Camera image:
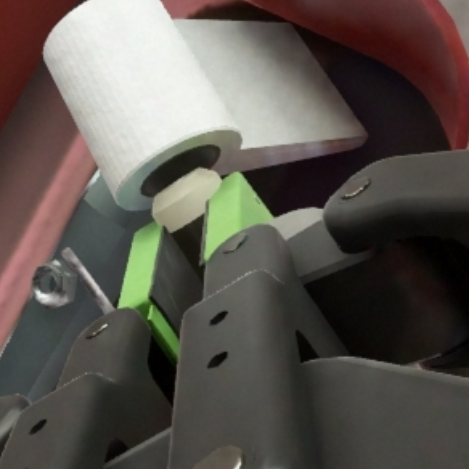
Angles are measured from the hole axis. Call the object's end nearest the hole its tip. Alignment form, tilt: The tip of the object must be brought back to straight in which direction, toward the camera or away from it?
The tip must be brought back 23° away from the camera.
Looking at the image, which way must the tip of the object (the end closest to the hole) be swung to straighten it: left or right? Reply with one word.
right
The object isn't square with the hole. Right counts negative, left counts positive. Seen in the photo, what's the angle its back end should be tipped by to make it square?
4°
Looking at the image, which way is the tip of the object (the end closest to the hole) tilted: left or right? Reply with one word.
left
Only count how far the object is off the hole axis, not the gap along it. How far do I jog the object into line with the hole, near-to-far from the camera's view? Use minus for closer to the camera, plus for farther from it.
+2.4 mm
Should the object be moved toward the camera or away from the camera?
away from the camera
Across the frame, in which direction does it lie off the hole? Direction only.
left
